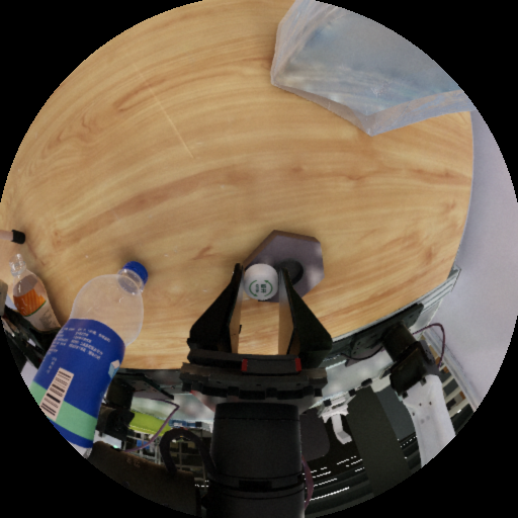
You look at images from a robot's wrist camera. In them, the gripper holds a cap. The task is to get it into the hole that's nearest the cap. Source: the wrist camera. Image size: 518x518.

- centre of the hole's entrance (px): (288, 274)
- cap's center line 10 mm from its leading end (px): (260, 284)
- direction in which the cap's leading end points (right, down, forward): [0.02, -0.54, 0.84]
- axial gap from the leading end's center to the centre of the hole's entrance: 4.0 mm
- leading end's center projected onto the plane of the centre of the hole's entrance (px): (260, 274)

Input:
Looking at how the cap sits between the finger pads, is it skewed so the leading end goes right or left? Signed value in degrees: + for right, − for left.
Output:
0

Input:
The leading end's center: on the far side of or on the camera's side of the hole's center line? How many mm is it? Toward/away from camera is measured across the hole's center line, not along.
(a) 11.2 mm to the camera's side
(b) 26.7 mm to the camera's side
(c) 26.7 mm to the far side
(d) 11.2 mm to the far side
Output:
a

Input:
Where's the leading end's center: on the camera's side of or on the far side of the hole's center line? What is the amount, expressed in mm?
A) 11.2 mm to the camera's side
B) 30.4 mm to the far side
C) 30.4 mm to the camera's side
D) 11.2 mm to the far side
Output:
A

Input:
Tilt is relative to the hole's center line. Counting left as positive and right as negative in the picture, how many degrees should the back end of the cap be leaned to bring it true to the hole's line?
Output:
-10°

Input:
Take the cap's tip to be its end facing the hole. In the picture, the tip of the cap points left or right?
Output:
right

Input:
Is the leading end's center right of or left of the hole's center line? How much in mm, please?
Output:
24.7 mm left
